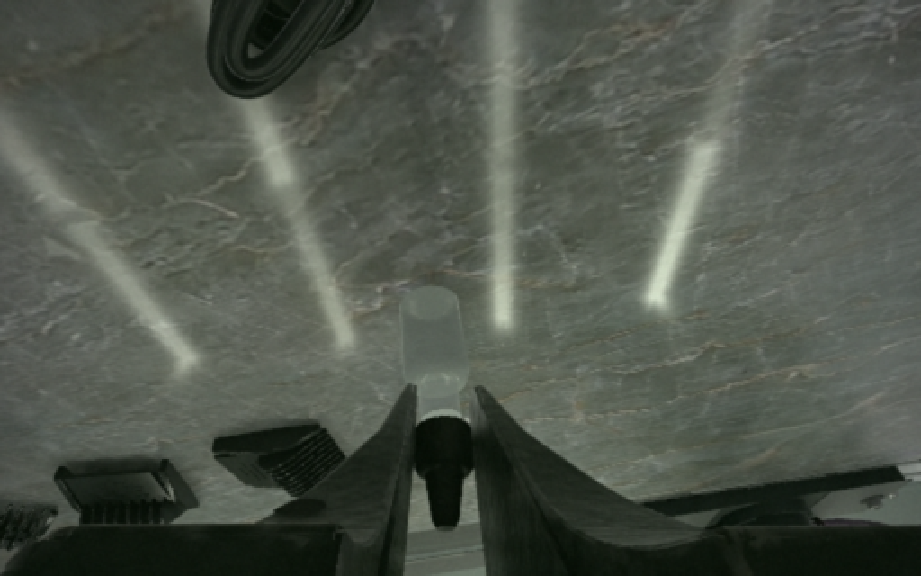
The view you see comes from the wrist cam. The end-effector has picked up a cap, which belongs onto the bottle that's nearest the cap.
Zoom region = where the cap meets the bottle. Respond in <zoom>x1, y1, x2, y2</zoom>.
<zoom>320, 350, 530, 560</zoom>
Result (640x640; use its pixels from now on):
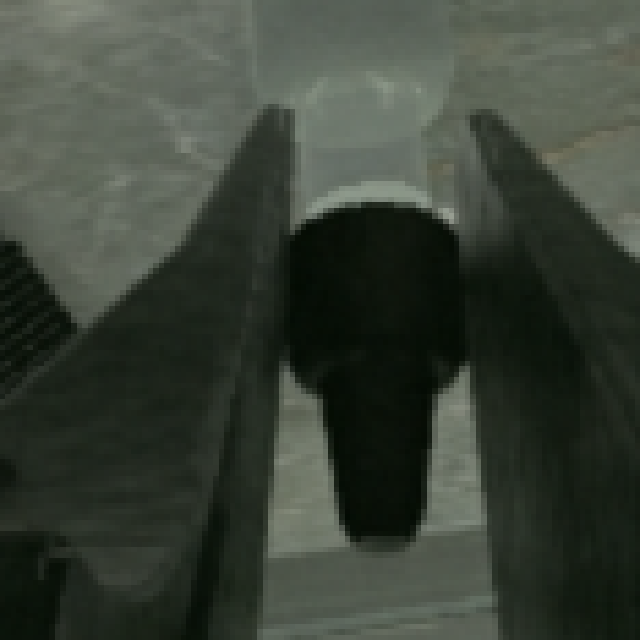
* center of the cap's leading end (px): (373, 243)
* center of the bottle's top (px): (368, 212)
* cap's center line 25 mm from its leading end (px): (382, 539)
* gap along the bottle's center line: 5.4 mm
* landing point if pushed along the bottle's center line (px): (368, 187)
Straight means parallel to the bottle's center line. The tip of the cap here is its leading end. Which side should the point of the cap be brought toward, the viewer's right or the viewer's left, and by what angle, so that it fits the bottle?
The viewer's left, 4°
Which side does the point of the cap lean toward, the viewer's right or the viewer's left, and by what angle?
The viewer's right, 4°
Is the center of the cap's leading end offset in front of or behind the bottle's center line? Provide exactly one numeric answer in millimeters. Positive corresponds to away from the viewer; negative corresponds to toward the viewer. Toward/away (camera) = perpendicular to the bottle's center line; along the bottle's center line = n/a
-4.7
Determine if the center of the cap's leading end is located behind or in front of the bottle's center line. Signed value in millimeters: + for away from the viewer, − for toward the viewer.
-4.7
